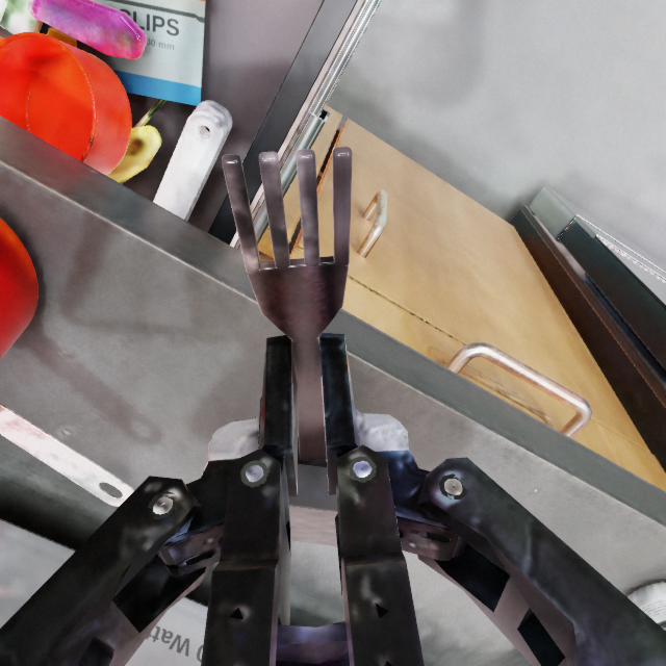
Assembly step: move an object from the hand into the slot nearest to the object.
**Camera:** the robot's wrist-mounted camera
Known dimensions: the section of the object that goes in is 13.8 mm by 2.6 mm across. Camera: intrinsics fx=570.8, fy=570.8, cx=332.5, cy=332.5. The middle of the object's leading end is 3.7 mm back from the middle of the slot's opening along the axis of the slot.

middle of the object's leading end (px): [316, 457]
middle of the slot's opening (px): [311, 461]
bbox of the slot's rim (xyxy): [293, 454, 330, 467]
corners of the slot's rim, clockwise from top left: [294, 454], [330, 459], [329, 467], [293, 463]
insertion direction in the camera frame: [-0.05, 0.61, 0.79]
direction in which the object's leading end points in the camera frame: [0.01, 0.51, 0.86]
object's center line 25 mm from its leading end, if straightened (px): [318, 428]
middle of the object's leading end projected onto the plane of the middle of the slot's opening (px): [316, 461]

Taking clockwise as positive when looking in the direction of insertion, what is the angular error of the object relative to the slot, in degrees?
-12°

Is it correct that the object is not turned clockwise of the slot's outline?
Yes

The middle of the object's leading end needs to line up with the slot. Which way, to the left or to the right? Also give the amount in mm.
1.9 mm left

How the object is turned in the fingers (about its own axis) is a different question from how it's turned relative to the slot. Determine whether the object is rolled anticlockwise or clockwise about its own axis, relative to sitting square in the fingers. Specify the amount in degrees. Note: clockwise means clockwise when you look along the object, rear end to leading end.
2° anticlockwise

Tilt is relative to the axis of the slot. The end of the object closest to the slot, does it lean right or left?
It leans right.

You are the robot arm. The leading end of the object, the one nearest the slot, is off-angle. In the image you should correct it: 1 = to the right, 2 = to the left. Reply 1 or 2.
2

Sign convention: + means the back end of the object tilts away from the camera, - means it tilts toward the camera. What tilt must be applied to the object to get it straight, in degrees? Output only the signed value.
+7

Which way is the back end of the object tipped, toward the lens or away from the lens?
Toward the lens
